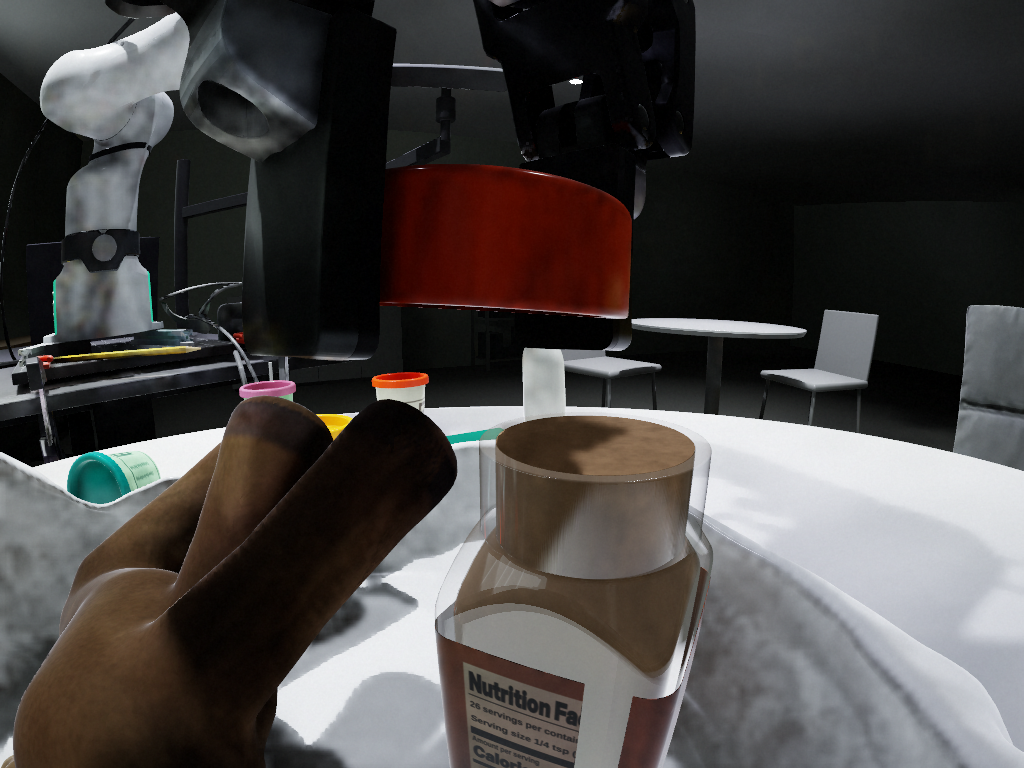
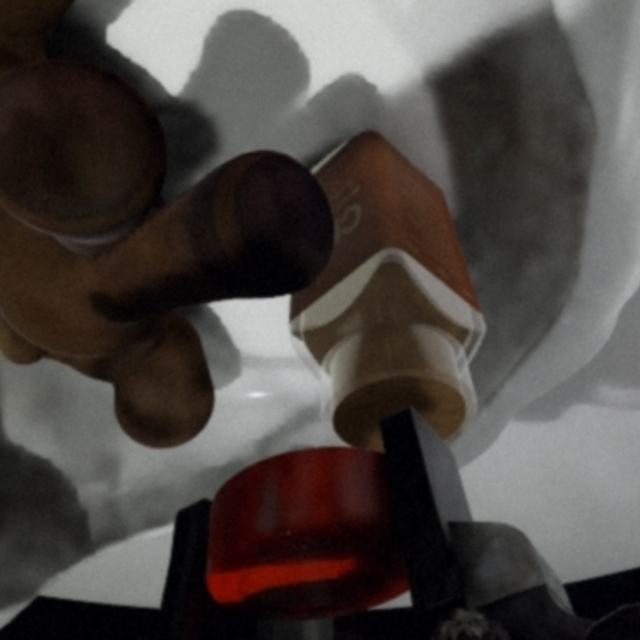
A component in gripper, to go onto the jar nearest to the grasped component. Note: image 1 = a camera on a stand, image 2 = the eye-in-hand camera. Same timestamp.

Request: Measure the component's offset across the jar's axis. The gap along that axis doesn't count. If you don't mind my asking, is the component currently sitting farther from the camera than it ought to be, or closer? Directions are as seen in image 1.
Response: closer
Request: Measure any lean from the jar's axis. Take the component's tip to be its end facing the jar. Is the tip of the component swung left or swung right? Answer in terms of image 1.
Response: It's swung left.
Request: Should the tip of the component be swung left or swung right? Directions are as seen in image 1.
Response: It should be swung right.
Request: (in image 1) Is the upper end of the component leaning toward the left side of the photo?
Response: No
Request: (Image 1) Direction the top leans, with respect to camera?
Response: Away from the camera.
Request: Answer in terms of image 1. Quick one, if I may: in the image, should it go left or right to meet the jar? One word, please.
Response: right
